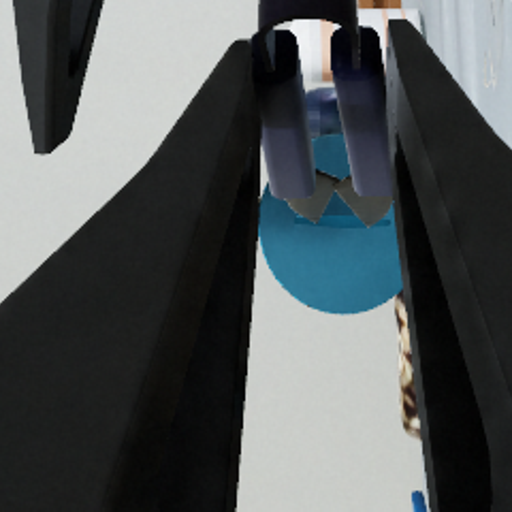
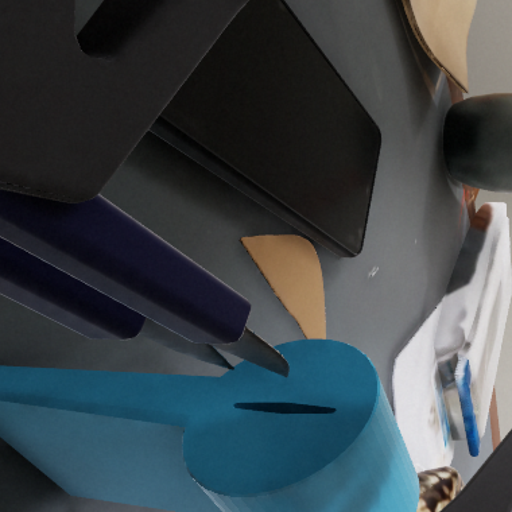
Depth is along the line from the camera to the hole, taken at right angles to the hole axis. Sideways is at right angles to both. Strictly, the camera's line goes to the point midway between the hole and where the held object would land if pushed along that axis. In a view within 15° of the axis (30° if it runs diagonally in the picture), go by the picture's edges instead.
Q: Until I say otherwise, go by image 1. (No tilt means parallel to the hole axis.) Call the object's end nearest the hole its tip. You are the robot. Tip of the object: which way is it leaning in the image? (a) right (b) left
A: a
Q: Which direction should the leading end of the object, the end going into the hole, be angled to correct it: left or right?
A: left
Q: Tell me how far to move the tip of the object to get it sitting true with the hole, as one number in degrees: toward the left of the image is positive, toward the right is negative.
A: 3°
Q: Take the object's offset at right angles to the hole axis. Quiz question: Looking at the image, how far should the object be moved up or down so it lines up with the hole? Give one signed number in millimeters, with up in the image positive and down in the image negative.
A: -0.7 mm
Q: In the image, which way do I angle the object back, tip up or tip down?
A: Tip up
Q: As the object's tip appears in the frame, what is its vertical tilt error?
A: Tip tilted down
